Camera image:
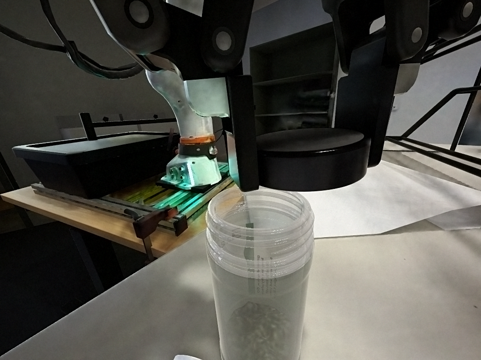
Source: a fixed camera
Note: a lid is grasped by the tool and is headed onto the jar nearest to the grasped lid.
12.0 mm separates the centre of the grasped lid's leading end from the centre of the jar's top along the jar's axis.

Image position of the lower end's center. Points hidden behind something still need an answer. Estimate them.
(299, 166)

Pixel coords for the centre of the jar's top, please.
(257, 201)

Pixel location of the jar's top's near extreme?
(249, 232)

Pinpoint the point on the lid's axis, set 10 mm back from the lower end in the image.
(299, 144)

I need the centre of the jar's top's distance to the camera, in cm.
7.7 cm

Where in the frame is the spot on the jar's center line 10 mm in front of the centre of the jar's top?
(257, 179)

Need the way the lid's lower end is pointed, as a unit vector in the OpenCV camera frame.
[0.12, 0.92, 0.38]

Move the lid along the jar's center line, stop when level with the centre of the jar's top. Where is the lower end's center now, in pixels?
(297, 190)

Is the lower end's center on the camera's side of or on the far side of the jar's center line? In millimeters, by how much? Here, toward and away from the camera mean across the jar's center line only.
far side, 13 mm

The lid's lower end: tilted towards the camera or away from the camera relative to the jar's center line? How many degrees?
away, 3°

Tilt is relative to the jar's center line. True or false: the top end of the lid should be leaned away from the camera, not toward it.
True

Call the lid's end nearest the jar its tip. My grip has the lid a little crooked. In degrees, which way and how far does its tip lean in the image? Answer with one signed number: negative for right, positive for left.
-4°

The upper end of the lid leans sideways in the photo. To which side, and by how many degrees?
Left, 4°

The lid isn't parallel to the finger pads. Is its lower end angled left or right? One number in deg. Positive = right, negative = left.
2
